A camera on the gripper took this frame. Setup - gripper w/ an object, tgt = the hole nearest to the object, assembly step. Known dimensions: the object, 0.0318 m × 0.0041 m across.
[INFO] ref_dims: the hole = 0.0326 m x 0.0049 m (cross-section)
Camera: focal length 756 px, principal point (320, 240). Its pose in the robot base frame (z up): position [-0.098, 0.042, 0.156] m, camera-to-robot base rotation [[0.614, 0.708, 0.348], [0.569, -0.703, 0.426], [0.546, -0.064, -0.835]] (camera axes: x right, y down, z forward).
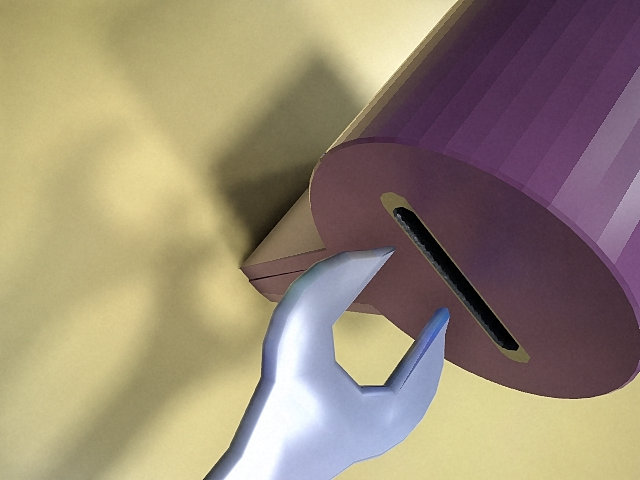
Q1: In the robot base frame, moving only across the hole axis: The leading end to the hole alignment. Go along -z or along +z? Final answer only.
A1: +z
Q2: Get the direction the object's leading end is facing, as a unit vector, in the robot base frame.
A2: [0.00, 0.99, 0.11]
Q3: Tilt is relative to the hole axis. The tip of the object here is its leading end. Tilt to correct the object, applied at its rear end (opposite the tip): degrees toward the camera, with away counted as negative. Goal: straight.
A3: 5°
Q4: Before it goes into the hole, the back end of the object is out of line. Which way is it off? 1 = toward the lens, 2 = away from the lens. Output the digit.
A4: 2
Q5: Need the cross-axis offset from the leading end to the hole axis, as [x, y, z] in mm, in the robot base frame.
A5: [4.8, 0.0, 2.0]
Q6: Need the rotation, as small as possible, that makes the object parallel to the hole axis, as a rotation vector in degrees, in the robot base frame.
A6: [-6, 0, 0]
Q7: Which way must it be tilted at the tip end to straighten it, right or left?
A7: left
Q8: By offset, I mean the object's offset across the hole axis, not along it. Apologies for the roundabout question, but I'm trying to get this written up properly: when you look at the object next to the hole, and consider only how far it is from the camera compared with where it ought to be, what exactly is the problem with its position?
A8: It's too close to the camera
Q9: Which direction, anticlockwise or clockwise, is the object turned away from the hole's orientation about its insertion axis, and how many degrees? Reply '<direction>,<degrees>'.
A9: clockwise,3
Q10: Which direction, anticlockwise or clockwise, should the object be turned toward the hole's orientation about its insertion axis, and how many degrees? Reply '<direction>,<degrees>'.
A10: anticlockwise,3
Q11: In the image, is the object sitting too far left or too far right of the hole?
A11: Left
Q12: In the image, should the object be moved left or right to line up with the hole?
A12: Right
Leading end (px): (420, 277)
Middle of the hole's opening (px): (457, 282)
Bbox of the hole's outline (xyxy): [394, 207, 516, 350]
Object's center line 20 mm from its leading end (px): (341, 375)
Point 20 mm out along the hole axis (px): (390, 381)
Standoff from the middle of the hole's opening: 3.5 mm
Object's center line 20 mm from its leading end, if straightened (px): (349, 377)
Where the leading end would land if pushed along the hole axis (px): (432, 261)
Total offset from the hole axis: 5.2 mm
